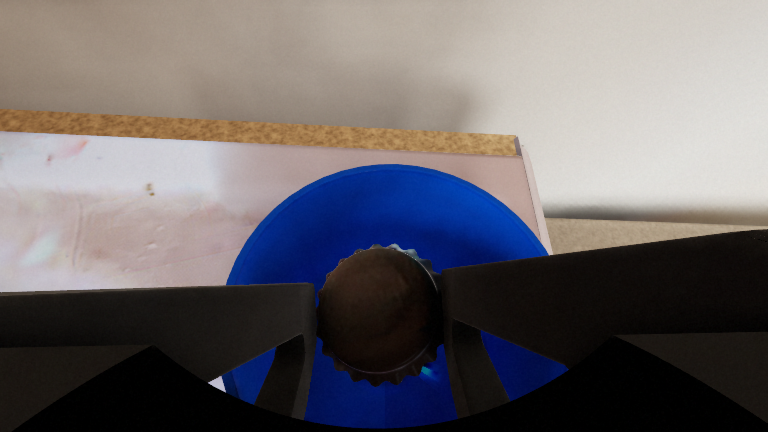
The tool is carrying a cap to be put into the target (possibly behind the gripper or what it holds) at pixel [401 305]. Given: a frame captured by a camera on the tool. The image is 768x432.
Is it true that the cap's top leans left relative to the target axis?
Yes

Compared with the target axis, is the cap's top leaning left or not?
Yes

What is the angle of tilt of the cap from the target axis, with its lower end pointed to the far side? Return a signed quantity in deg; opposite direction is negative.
+11

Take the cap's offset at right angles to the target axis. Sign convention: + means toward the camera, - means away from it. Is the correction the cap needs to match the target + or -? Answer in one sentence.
The correction is -.

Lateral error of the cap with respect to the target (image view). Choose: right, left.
Left

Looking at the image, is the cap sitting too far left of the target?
Yes
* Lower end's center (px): (380, 310)
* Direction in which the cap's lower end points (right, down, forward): [0.20, 0.40, 0.90]
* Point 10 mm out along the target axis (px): (405, 293)
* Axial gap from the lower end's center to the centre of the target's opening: 11.5 mm
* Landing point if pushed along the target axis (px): (377, 322)
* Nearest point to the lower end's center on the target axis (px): (406, 291)
